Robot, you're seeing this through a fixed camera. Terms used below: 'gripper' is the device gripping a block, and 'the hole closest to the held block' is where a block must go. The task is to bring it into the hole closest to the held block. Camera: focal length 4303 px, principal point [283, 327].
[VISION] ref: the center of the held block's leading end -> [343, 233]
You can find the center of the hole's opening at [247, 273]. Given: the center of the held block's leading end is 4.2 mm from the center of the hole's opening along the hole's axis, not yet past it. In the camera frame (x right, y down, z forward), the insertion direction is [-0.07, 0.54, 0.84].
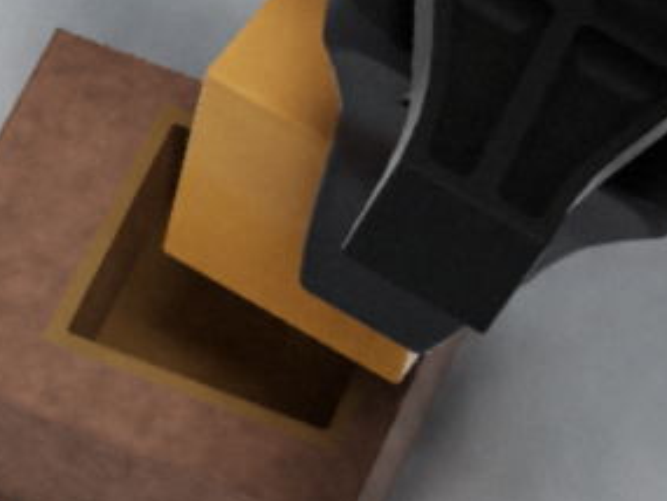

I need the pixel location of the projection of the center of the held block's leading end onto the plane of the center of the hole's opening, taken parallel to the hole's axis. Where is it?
[341, 249]

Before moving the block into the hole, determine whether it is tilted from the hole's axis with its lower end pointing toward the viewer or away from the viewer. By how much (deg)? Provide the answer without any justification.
6.0° toward

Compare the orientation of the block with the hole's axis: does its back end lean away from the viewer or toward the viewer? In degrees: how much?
6.0° away

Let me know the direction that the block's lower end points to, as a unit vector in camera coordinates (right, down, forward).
[-0.18, 0.61, 0.77]

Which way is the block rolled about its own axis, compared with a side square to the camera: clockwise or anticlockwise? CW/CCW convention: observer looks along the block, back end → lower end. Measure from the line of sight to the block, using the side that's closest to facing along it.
Clockwise

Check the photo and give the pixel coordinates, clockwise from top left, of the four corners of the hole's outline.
[173, 122], [427, 216], [326, 431], [63, 331]

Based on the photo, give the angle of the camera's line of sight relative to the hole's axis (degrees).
33.8

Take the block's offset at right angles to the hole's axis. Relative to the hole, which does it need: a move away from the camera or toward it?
toward

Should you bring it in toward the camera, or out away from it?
In toward the camera

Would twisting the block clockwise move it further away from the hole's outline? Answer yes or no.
Yes

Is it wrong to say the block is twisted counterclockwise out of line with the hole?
Yes

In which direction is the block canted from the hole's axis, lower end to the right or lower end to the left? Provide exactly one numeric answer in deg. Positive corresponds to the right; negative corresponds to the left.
-5.7

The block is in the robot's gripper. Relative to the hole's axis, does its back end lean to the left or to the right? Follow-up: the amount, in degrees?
5.7° right

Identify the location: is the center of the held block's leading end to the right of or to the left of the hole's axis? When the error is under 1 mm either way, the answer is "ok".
Right
